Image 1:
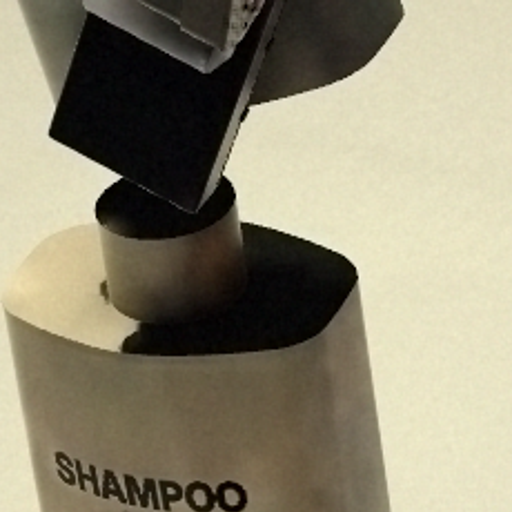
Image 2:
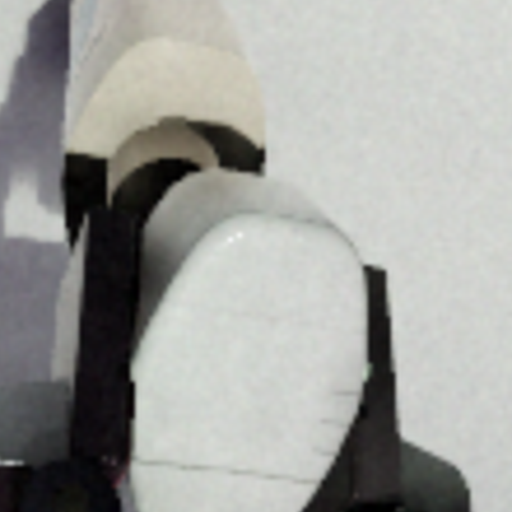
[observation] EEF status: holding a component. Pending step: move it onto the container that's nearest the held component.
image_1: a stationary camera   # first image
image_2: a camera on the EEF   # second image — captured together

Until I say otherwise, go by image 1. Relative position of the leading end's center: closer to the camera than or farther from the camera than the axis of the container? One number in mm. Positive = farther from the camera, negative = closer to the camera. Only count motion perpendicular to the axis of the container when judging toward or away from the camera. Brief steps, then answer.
Image 1: leading end at (227, 56), container at (164, 201)
Image 2: leading end at (216, 328), container at (169, 212)
Let g be the gap along the axis, d the offset away from image 1's camera, and s the offset to the right in image 1
s ≈ 10.6 mm
In image 1 it looks 16.5 mm out along the axis: 0.85 g + 0.52 d - 0.01 s = 16.5
In image 2 it looks 4.1 mm across the axis (right is positive): 0.99 d + 0.11 s = 4.1
Solving: g = 17.7 mm, d = 3.0 mm
Answer: 3.0
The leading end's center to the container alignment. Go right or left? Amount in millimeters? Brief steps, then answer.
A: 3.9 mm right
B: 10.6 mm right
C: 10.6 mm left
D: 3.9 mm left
Leading end at (227, 56), container at (164, 201)
Gap along the axis ≈ 17.7 mm
Pushed straight on, it lands at (245, 176)
Its miss has a component of 83.8 px right
Scale that way ≈ 7.89 px/mm
Offset = 83.8 / 7.89 = 10.6 mm
Answer: C
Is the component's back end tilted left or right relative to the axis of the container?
Left
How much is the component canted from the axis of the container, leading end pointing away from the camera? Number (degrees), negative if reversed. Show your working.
If it were straight, the component would be seen about 60° from end-on
It's seen about 67° from end-on
Its back end leans 67 - 60 = 7° farther from the camera, so its leading end points closer to the camera
Answer: -7
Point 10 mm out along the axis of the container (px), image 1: (153, 133)
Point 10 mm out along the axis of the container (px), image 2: (174, 244)
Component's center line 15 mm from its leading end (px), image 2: (236, 371)
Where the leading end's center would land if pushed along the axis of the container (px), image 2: (204, 266)
